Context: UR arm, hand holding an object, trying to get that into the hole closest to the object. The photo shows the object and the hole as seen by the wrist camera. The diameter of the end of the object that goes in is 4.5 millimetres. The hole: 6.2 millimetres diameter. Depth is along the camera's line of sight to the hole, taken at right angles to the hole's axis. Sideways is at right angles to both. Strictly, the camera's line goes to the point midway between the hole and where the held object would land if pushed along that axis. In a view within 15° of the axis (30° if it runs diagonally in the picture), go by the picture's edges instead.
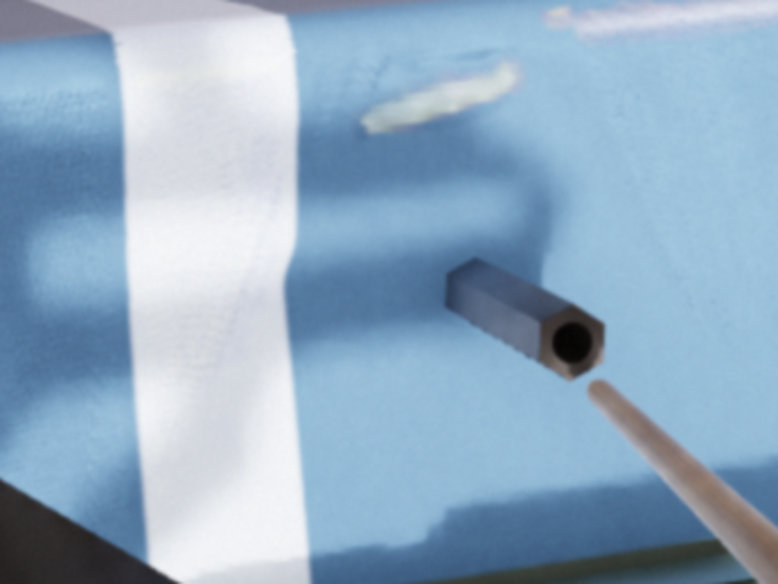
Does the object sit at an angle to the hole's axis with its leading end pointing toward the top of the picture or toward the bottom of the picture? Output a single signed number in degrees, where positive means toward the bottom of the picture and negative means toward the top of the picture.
-4
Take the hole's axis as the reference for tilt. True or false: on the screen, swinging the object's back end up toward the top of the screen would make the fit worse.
False
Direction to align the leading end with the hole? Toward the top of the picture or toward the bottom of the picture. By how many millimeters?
Up, 4 mm
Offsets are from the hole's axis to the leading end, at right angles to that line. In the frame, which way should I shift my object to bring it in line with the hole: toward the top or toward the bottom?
top
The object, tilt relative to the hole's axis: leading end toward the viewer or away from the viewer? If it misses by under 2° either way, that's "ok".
Away
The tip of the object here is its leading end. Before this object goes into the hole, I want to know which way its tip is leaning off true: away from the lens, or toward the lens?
Away from the lens
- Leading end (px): (596, 388)
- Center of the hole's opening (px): (572, 342)
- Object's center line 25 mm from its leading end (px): (635, 426)
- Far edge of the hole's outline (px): (589, 352)
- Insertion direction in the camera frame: [-0.18, -0.01, 0.98]
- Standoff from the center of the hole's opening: 13 mm
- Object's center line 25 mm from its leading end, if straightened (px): (657, 423)
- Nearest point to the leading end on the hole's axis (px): (600, 358)
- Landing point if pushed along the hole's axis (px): (568, 372)
